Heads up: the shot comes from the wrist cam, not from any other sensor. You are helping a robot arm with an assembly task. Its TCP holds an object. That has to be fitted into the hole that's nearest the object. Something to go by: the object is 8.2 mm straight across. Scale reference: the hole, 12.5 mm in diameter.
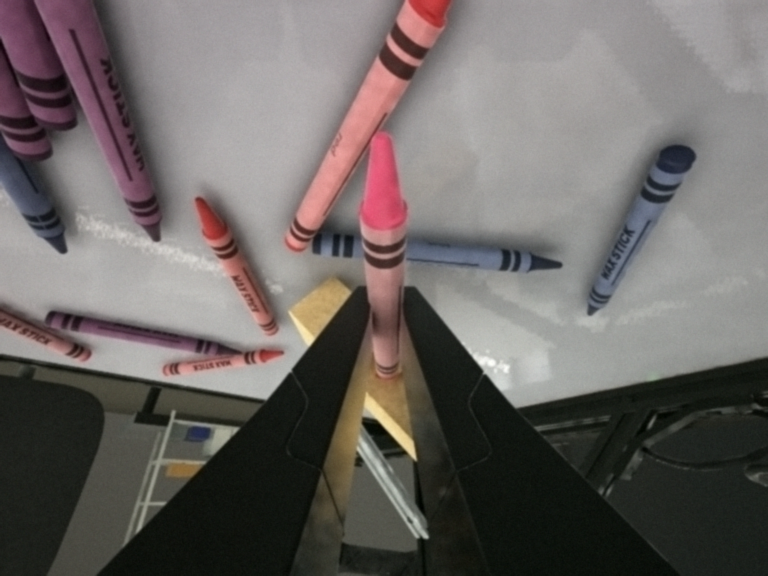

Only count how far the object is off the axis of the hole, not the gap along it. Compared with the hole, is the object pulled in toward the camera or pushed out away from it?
Pulled in
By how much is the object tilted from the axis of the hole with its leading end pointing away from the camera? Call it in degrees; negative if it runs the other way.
-1
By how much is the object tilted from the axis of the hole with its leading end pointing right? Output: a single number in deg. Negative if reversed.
-1
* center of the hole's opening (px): (386, 362)
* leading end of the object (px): (387, 369)
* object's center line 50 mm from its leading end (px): (385, 297)
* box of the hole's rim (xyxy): [369, 346, 403, 379]
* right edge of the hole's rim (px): (403, 361)
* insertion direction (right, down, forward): [0.03, 0.52, 0.85]
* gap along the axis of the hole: 1.2 mm
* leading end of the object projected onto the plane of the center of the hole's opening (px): (387, 370)
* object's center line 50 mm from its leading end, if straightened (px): (383, 300)
